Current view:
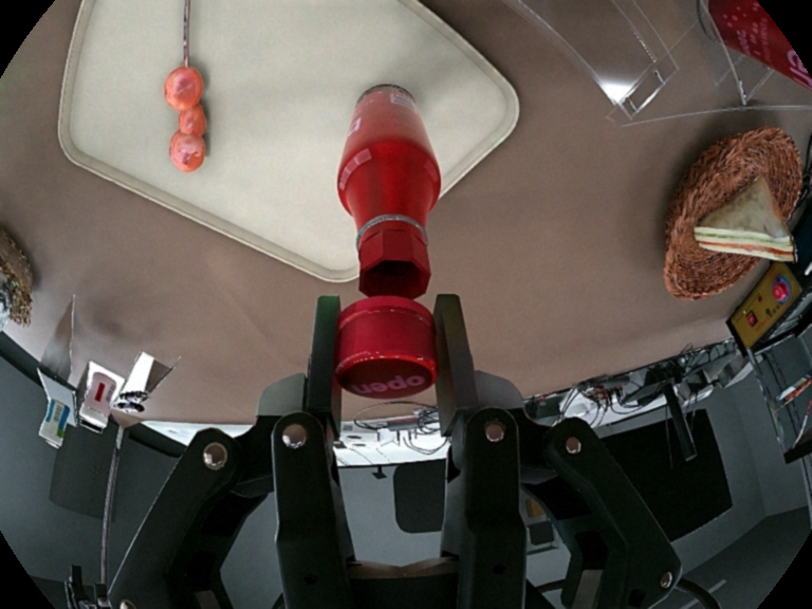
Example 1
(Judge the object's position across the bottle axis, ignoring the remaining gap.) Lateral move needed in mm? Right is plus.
3.2 mm

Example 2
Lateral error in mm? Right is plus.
-3.2 mm

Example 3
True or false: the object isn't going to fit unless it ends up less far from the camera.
True
